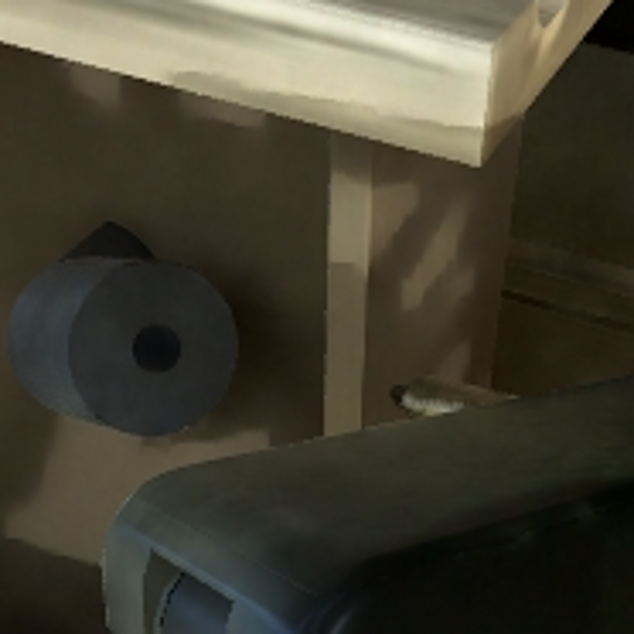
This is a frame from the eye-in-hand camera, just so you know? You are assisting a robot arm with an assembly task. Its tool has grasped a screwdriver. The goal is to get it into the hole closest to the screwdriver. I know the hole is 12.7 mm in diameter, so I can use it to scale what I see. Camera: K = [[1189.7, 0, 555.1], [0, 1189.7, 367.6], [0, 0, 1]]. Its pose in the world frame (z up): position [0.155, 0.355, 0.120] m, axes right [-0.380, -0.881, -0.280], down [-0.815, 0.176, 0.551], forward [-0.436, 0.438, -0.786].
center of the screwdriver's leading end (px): (391, 391)
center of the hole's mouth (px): (157, 348)
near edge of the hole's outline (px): (132, 344)
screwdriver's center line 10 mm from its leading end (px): (420, 398)
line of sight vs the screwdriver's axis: 35°
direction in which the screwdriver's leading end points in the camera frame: [-0.66, -0.13, 0.74]
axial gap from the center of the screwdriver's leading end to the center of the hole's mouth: 96.1 mm
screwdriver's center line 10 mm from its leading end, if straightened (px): (421, 396)
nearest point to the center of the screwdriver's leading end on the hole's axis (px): (368, 383)
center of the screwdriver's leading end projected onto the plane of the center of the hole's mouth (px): (177, 355)
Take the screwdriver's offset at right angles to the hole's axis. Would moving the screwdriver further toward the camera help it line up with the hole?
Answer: Yes
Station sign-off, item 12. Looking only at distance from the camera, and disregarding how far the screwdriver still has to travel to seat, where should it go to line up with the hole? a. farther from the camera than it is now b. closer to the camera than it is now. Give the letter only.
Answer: b
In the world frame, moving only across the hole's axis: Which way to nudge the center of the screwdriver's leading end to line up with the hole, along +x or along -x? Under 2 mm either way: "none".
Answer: +x
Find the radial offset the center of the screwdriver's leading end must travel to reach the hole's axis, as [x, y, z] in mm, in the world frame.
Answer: [4.5, 1.5, 3.2]
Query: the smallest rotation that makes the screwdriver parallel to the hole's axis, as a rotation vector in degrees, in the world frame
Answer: [2, 1, 2]
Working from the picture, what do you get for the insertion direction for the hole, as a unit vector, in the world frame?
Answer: [0.00, 0.90, -0.44]
